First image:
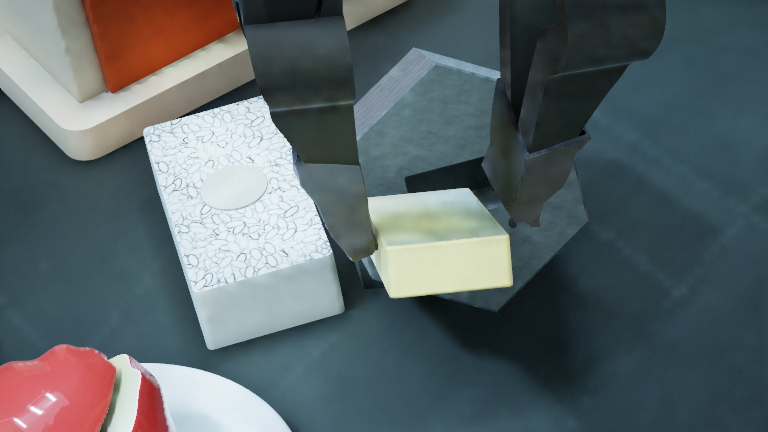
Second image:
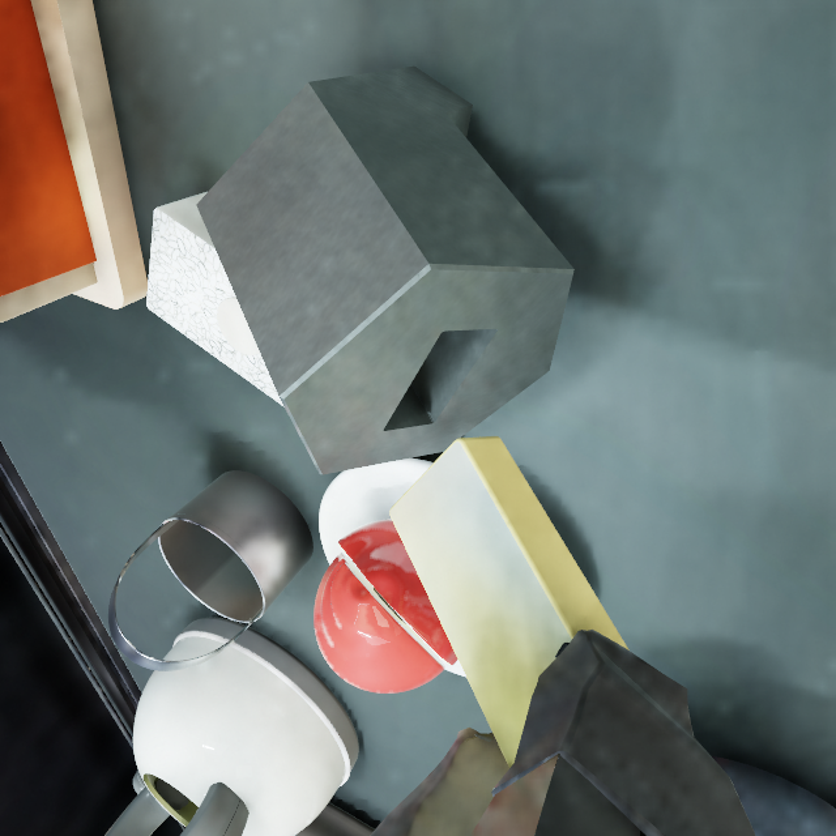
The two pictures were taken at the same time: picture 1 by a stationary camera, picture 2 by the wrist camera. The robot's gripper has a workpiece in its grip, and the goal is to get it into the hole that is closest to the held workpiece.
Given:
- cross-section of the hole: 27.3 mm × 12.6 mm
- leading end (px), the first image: [416, 215]
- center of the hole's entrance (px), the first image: [466, 188]
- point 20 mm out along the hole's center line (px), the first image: [476, 199]
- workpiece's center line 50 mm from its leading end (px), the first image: [437, 247]
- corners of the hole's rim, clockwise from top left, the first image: [403, 177], [515, 148], [528, 199], [416, 228]
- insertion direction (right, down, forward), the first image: [-0.09, -0.13, 0.99]
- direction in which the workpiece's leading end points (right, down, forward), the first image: [-0.08, -0.14, 0.99]
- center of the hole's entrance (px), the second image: [437, 382]
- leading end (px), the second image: [440, 473]
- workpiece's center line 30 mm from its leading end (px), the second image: [518, 618]
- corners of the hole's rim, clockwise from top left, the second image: [442, 331], [498, 328], [433, 423], [382, 431]
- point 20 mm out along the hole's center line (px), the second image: [490, 471]
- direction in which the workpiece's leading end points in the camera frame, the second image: [-0.43, -0.79, 0.44]
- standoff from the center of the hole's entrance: 11.4 mm
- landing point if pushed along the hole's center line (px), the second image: [415, 426]
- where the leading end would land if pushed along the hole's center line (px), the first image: [411, 209]

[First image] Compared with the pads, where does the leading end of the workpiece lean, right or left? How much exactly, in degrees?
right, 4°

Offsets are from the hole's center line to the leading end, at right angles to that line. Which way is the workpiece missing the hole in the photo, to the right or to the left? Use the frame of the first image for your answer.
It's missing it to the left.

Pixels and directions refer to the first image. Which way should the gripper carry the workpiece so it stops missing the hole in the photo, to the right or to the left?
It should carry it to the right.

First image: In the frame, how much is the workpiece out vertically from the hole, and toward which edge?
4.8 mm, toward the bottom edge

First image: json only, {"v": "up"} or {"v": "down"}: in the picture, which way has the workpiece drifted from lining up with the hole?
{"v": "down"}

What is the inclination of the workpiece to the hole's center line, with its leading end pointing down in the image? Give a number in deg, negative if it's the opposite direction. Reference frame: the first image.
0

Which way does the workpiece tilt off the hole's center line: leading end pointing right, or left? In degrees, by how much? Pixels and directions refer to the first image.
right, 1°

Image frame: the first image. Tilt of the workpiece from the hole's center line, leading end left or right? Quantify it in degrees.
right, 1°

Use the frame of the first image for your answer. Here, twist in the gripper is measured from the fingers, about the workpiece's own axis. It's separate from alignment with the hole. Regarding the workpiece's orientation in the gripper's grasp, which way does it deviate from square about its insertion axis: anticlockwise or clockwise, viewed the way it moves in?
Clockwise

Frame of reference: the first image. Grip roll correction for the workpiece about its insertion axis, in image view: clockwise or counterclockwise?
counterclockwise

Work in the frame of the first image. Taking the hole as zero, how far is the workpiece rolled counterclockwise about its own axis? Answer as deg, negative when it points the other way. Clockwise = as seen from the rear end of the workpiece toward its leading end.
-9
